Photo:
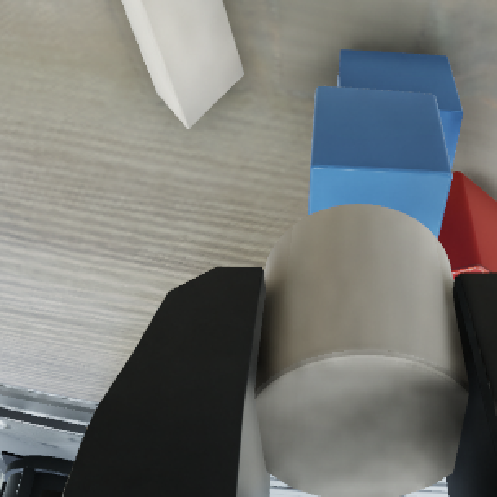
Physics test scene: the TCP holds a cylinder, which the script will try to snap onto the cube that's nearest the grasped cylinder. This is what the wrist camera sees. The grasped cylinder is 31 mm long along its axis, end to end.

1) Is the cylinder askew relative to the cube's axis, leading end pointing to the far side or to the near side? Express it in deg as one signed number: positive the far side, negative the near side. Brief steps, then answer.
If it were straight, the cylinder would be seen about 48° from end-on
It's seen about 38° from end-on
Its rear end leans 48 - 38 = 10° to the near side, so its leading end points to the far side
Answer: 10

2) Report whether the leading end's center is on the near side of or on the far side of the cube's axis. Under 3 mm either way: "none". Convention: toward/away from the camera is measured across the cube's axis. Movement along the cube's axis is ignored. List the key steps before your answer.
Leading end at (357, 282), cube at (375, 225)
Gap along the axis ≈ 26.9 mm
Pushed straight on, it lands at (355, 174)
Its miss has a component of 52.3 px to the near side
Scale that way ≈ 3.91 px/mm
Offset = 52.3 / 3.91 = 13.4 mm
Answer: Near side
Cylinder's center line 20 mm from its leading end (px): (360, 375)
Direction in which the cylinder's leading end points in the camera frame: [-0.06, -0.57, 0.82]
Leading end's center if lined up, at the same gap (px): (381, 333)
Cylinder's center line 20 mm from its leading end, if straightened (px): (361, 392)
